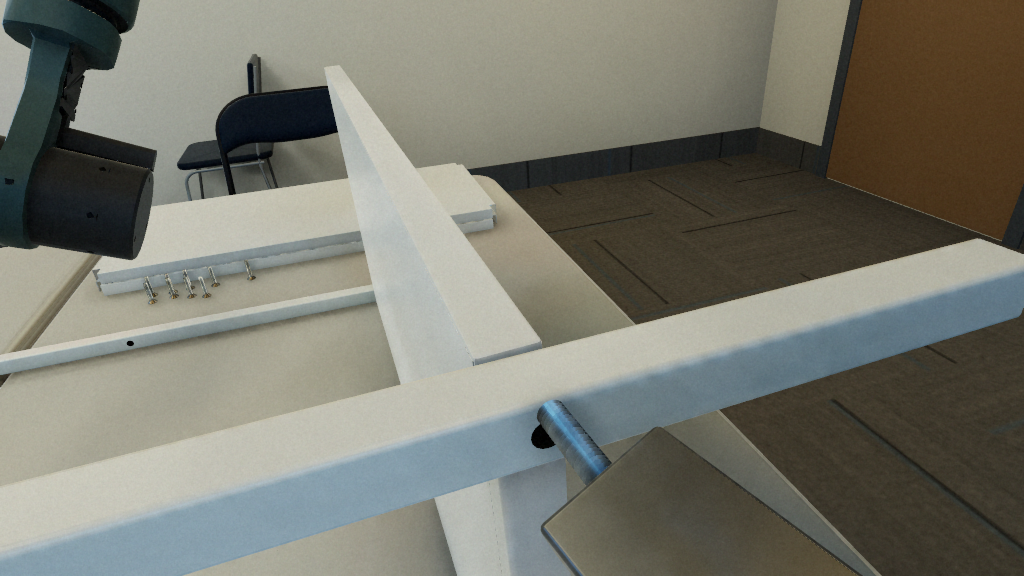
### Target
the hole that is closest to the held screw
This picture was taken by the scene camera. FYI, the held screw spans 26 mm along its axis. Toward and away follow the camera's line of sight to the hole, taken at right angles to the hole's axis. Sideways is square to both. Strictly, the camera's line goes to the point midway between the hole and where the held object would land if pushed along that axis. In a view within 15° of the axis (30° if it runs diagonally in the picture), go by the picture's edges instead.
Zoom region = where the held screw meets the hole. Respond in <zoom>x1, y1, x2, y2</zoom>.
<zoom>450, 290, 720, 560</zoom>
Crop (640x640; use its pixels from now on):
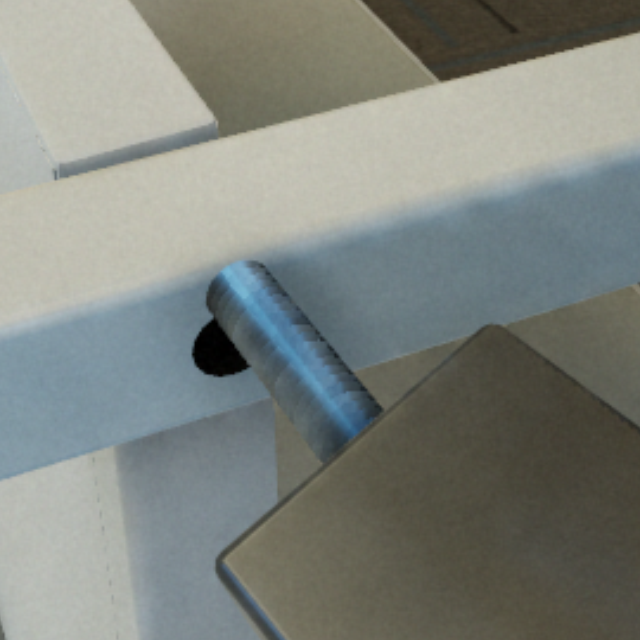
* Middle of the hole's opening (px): (232, 342)
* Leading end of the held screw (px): (234, 284)
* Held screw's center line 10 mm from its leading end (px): (308, 379)
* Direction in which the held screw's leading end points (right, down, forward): [-0.40, -0.40, 0.82]
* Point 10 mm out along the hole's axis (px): (289, 438)
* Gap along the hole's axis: 5.1 mm
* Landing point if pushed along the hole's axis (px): (205, 239)

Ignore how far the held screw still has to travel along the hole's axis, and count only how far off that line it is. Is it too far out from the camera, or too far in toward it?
Too far in toward the camera, 10.1 mm.

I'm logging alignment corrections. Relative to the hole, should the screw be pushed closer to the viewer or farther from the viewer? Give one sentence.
It should be pushed farther from the viewer.

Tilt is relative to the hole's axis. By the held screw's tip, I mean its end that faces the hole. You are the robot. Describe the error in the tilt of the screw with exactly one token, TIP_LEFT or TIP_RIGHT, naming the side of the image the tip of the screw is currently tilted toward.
TIP_LEFT

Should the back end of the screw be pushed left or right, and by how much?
Left, 4°
